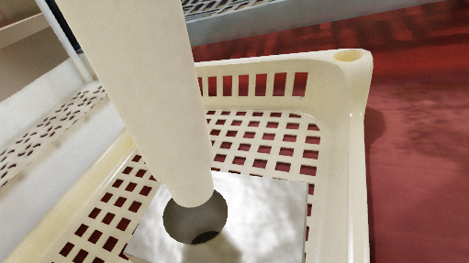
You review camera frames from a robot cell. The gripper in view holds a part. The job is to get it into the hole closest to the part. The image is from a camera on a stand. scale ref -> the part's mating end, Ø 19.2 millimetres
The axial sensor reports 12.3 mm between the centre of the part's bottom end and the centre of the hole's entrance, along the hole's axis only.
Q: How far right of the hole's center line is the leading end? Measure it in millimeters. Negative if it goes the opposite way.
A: 2.4

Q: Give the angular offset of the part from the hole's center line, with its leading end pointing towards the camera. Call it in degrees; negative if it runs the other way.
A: -1

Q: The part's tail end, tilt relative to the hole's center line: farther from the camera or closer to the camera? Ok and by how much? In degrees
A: Closer, 1°

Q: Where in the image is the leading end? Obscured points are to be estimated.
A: x=192, y=188

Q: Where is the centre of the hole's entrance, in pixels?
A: x=194, y=212

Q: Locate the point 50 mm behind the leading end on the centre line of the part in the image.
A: x=130, y=26

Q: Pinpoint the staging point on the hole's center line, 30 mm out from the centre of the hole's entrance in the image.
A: x=171, y=155

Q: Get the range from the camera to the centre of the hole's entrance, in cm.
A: 8.4 cm

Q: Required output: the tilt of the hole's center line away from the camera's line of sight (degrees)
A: 34°

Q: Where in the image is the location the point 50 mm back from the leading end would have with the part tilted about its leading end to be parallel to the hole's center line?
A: x=131, y=24

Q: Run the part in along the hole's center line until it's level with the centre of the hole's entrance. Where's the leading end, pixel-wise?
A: x=199, y=208
